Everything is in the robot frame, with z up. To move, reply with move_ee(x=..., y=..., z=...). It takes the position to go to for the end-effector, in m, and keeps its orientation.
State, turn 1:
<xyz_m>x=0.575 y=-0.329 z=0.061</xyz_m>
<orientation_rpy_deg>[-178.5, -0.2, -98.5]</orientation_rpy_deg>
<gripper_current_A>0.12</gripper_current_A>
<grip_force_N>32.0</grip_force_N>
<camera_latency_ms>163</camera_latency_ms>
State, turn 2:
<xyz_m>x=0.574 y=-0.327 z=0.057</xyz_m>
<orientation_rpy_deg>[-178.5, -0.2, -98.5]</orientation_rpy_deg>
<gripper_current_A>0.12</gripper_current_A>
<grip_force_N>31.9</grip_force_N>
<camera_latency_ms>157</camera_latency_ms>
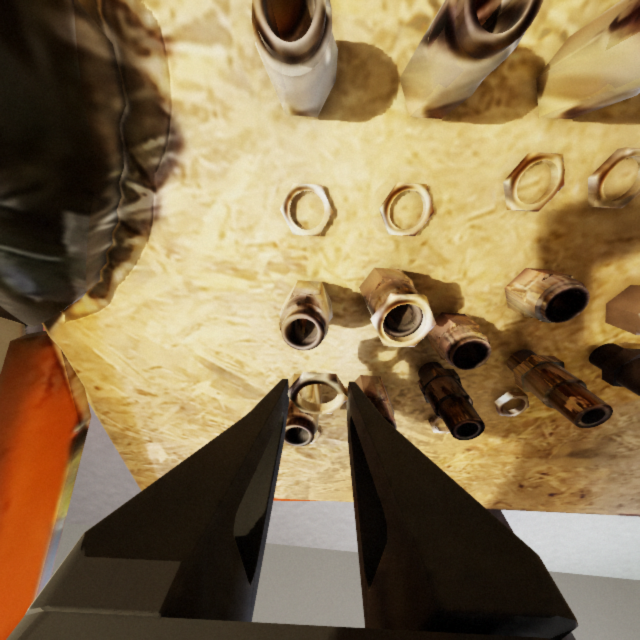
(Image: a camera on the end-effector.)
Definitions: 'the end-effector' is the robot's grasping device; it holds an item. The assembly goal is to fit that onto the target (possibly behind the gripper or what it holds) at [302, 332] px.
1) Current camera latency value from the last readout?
157 ms

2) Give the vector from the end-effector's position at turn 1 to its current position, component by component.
x=-0.001 y=0.002 z=-0.004

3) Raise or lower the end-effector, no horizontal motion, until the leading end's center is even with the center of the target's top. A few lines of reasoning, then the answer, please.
Now at x=0.574 y=-0.327 z=0.057
Move by x=0.000 y=0.000 z=-0.013
x: 0.574 + 0.000 = 0.574
y: -0.327 + 0.000 = -0.327
z: 0.057 - 0.013 = 0.044
Final answer: move_ee(x=0.574, y=-0.327, z=0.044)
